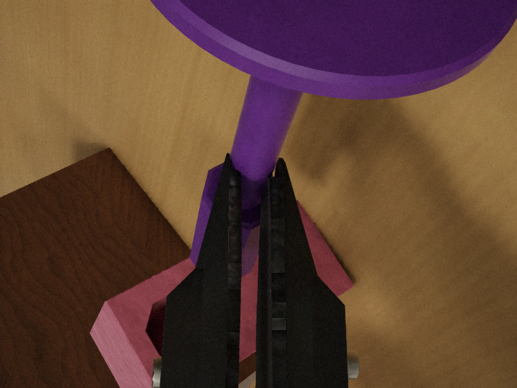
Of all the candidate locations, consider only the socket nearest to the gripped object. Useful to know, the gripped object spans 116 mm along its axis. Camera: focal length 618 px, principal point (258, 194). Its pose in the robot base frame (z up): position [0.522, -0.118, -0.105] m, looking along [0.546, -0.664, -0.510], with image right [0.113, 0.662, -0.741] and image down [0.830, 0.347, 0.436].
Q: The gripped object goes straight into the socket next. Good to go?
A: No. Swing the gripped object's rear end 10° to the right, pivoting on its leading end. Shift the gripped object 3.9 mm to the left and 14.1 mm toward the bottom of the picture. Then guide it straight in.
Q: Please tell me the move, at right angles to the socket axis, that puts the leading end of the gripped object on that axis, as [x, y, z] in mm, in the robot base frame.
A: [5.6, 6.7, 11.7]
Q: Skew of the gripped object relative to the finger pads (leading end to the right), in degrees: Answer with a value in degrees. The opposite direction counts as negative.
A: 0
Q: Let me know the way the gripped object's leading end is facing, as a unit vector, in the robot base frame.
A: [0.84, -0.53, -0.12]
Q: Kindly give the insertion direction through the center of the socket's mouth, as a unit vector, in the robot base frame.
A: [0.77, -0.64, 0.00]
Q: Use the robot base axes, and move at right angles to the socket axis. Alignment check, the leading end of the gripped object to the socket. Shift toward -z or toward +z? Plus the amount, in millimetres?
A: 11.7 mm +z
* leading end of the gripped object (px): (222, 254)
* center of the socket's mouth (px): (181, 326)
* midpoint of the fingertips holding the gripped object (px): (253, 151)
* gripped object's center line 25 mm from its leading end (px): (234, 217)
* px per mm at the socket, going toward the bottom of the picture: 3.1
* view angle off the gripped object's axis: 23°
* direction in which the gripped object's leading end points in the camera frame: [-0.17, 0.46, 0.87]
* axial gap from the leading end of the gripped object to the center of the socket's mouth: 31.2 mm
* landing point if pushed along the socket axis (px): (195, 285)
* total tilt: 10°
